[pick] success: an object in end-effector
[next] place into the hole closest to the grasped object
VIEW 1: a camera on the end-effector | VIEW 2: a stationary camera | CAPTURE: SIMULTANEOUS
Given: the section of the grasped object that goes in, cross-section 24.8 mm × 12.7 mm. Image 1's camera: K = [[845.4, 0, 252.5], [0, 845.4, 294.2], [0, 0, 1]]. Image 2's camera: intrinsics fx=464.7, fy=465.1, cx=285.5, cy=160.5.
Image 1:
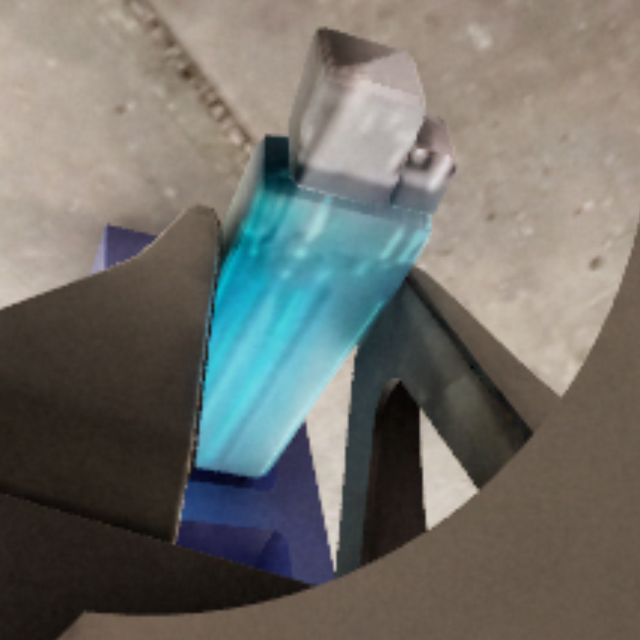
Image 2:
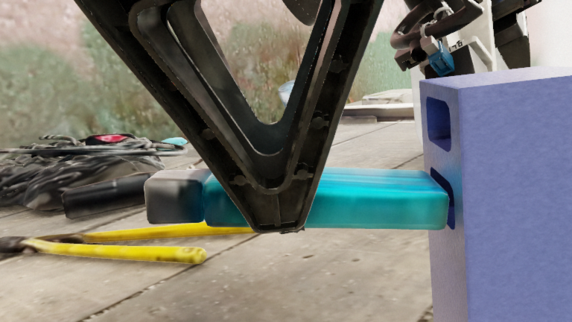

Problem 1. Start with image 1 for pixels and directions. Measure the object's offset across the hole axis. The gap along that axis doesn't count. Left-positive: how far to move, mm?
-2 mm

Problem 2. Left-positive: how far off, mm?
2 mm

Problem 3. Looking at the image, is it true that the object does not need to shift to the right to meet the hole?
No

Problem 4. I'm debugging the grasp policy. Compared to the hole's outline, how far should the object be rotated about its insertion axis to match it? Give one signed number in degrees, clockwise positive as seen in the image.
-2.1°

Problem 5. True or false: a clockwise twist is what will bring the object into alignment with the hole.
False

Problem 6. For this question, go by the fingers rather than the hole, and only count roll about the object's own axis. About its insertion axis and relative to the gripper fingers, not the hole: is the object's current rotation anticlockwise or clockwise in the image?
anticlockwise

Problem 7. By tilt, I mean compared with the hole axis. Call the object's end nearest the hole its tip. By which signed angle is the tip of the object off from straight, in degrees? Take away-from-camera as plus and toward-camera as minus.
+8.6°

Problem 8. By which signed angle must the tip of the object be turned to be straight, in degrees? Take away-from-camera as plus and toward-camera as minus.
-8.6°

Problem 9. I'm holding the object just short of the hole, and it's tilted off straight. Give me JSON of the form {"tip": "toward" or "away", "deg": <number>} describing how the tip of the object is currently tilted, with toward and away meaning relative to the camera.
{"tip": "away", "deg": 8.6}
